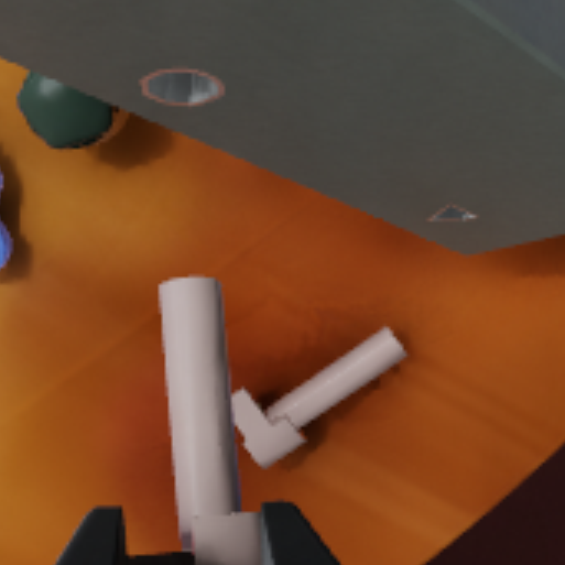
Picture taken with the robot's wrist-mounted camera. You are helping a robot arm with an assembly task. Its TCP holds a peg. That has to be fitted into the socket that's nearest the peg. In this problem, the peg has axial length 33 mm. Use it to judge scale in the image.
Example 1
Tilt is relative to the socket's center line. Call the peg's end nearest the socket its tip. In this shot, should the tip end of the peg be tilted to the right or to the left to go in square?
It should be tilted to the right.

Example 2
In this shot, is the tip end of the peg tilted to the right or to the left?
It's tilted to the left.

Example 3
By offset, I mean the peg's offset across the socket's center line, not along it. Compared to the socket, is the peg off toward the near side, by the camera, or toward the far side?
Toward the near side, 2.4 mm.

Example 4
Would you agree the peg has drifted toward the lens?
Yes

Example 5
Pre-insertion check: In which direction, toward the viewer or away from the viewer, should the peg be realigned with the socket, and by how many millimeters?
Away from the viewer, 2.4 mm

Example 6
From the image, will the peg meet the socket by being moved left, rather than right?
Yes

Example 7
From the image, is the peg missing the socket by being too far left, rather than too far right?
No
